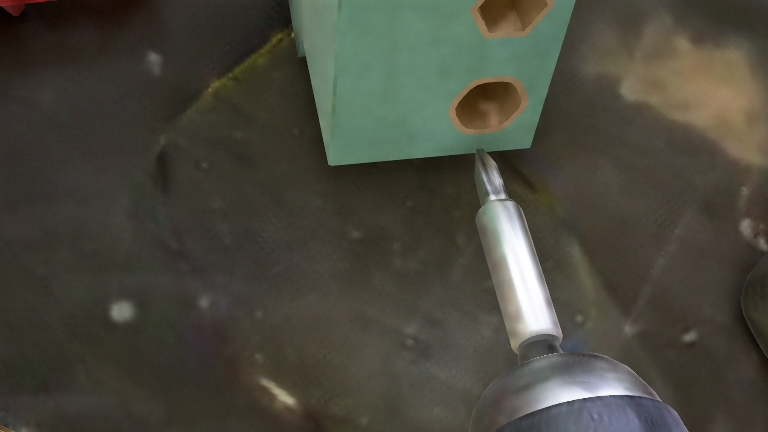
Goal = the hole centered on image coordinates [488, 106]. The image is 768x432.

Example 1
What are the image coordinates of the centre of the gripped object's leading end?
[478, 149]
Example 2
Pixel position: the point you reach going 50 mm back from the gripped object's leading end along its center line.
[540, 347]
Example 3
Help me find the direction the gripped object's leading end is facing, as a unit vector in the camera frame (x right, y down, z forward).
[-0.16, -0.75, 0.64]
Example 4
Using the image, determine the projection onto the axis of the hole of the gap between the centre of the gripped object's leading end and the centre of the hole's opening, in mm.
2 mm
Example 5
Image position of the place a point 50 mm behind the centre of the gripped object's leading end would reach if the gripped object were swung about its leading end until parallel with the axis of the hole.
[548, 353]
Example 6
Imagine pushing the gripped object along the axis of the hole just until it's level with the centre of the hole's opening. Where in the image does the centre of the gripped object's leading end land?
[476, 141]
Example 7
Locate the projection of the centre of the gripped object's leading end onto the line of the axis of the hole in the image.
[491, 114]
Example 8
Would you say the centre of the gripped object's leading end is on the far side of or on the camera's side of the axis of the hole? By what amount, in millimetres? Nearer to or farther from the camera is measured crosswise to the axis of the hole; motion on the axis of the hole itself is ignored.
far side, 9 mm
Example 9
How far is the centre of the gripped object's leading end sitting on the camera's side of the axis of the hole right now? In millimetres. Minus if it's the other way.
-9
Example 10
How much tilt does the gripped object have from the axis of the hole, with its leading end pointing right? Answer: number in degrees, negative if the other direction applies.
1
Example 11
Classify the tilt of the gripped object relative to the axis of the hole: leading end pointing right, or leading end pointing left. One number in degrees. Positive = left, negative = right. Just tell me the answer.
-1
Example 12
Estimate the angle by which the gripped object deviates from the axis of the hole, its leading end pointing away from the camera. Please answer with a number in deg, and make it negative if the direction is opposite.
4
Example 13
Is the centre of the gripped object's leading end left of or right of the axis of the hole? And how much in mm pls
left, 5 mm
